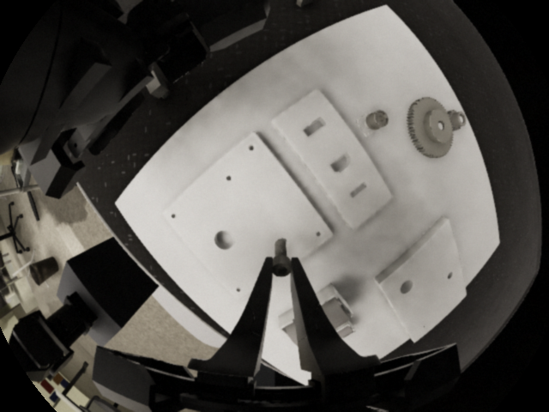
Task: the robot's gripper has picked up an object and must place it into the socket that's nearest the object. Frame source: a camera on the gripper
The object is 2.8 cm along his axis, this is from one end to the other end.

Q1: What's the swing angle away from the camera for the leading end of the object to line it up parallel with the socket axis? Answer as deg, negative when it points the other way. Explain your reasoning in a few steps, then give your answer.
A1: Leading end at (280, 243)
20 mm back along its center line: (281, 261)
If it were straight, that would be at (281, 254)
The difference has a component of 7.7 px further from the camera
At about 1.36 px/mm, that's 7.7 / 1.36 = 5.7 mm
Its rear end leans asin(5.7 / 20) = 17° that way, so its leading end points nearer to the camera
So: 17
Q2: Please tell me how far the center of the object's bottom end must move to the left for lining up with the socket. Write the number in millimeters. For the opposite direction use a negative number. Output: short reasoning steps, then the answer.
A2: Leading end at (280, 243), socket at (282, 243)
Gap along the axis ≈ 20.1 mm
Pushed straight in, it lands at (279, 235)
Its miss has a component of 1.7 px to the left
Scale that way ≈ 1.19 px/mm
Offset = 1.7 / 1.19 = 1.4 mm
So: -1.4
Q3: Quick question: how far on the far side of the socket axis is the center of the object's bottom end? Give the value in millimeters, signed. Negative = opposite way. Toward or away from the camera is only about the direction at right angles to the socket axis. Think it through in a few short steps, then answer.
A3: Leading end at (280, 243), socket at (282, 243)
Gap along the axis ≈ 20.1 mm
Pushed straight in, it lands at (279, 235)
Its miss has a component of 8.1 px nearer to the camera
Scale that way ≈ 1.11 px/mm
Offset = 8.1 / 1.11 = 7.3 mm
So: -7.3
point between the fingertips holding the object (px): (279, 260)
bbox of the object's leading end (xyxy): [274, 239, 285, 247]
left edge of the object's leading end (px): (274, 244)
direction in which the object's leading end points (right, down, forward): [-0.01, -0.45, 0.89]
